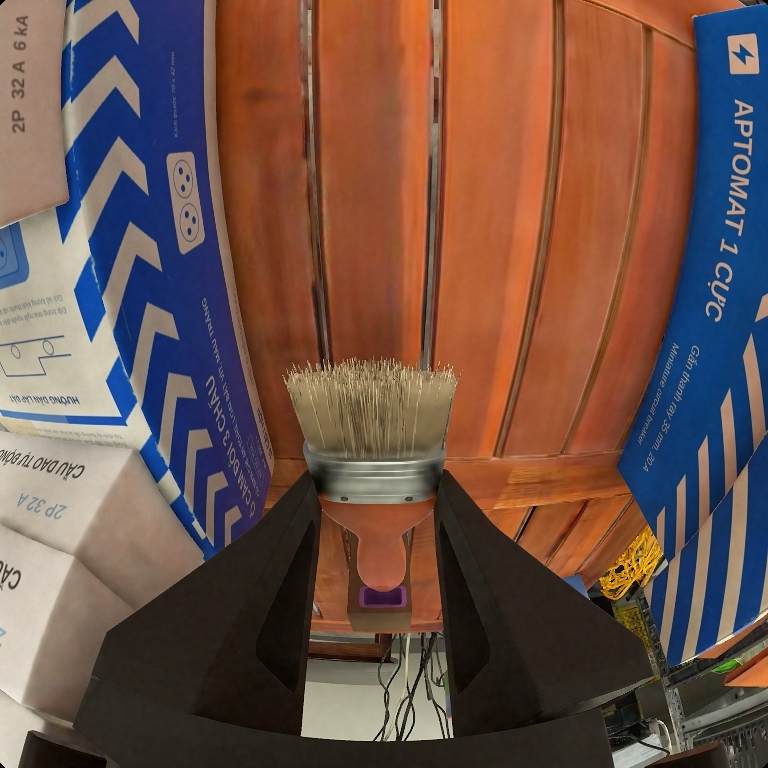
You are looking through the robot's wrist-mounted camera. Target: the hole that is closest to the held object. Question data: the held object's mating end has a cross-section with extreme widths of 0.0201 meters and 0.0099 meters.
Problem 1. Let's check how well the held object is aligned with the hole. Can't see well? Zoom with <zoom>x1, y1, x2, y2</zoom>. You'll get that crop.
<zoom>320, 480, 460, 620</zoom>
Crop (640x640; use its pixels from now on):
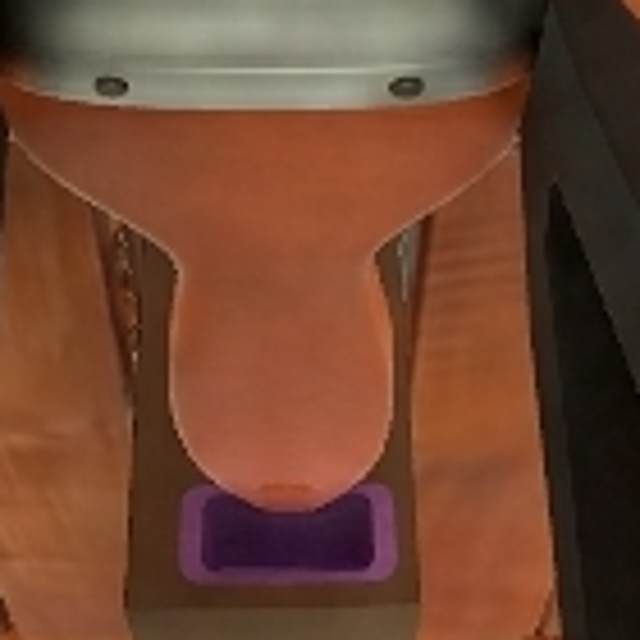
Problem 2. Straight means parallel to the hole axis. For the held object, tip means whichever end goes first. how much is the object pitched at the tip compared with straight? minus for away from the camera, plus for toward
-9°
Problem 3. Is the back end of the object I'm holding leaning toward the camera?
Yes.
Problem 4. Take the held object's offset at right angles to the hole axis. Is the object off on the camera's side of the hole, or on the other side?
the other side
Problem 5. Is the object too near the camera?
No
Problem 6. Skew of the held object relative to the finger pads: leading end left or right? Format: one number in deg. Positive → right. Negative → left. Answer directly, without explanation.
+1
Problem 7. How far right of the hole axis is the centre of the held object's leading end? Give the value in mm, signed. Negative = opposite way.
+0.5
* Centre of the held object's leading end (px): (289, 485)
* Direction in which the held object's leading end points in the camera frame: [0.01, 0.71, 0.70]
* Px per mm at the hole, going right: 8.1
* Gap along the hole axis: 5.8 mm
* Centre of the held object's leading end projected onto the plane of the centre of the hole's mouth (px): (290, 502)
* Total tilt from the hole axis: 9 degrees
